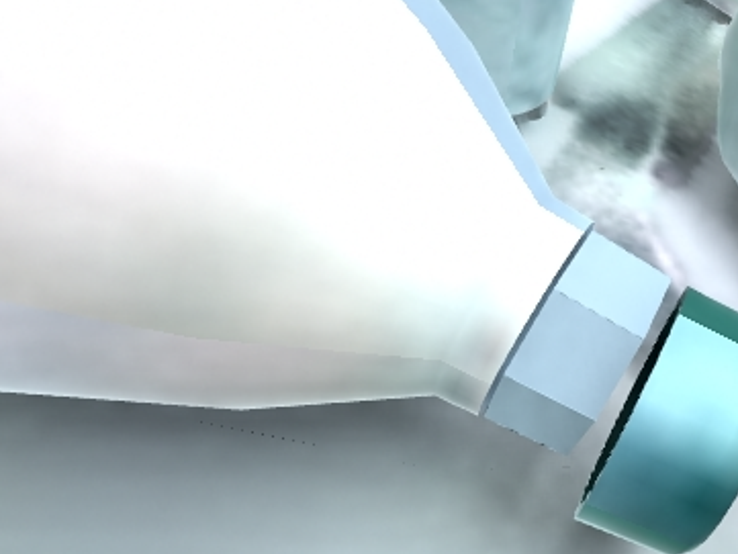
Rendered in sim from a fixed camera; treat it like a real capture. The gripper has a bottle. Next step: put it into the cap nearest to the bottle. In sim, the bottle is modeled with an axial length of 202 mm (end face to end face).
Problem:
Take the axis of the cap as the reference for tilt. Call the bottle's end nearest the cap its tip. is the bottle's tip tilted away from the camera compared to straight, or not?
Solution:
yes

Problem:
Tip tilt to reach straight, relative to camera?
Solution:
6° toward the camera.

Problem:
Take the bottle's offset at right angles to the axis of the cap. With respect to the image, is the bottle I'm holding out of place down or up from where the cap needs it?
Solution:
up

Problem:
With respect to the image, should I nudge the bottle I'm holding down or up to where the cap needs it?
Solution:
down

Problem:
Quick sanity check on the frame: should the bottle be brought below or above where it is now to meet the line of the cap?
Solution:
Below

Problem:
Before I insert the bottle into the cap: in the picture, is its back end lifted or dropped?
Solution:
Lifted

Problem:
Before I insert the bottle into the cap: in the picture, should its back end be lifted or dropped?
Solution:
Dropped

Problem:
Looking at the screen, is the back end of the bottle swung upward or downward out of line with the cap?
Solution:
upward
